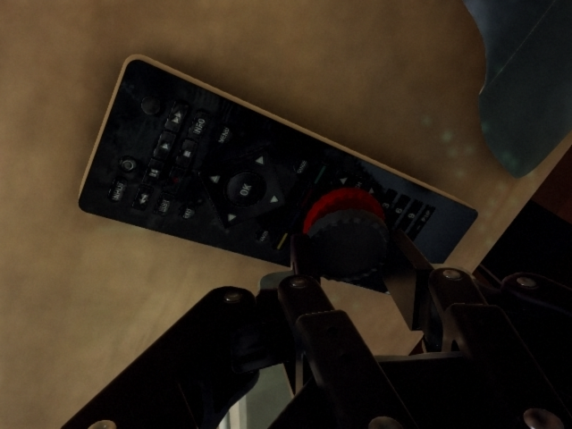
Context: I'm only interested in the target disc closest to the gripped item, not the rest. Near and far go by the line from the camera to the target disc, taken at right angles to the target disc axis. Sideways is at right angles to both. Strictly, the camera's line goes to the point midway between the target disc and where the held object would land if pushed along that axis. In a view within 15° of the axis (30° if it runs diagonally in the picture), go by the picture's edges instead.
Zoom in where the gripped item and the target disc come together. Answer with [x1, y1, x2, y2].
[280, 140, 460, 320]
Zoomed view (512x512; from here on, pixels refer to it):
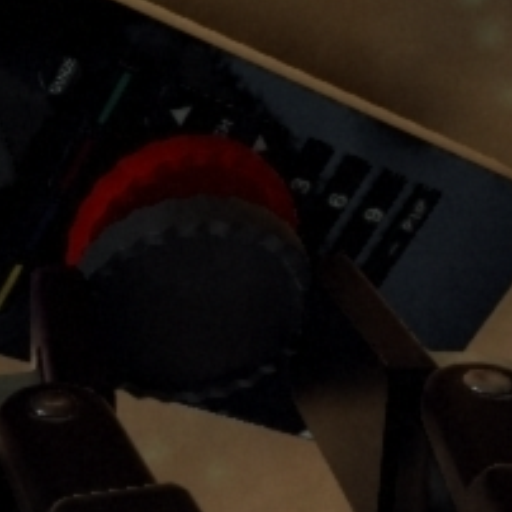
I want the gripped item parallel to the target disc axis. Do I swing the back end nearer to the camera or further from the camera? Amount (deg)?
0°
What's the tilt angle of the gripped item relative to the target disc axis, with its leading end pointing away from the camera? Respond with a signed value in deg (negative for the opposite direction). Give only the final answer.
0
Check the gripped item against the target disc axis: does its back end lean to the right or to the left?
Left
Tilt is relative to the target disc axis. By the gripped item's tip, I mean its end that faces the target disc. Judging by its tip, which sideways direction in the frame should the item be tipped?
Left
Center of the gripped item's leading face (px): x=187, y=287
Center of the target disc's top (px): x=191, y=257
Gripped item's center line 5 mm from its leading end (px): x=193, y=312
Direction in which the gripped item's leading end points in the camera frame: [-0.06, -0.63, 0.77]
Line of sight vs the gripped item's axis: 44°
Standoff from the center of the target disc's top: 6 mm
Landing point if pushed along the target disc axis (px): x=171, y=265
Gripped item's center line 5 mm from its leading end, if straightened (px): x=202, y=307
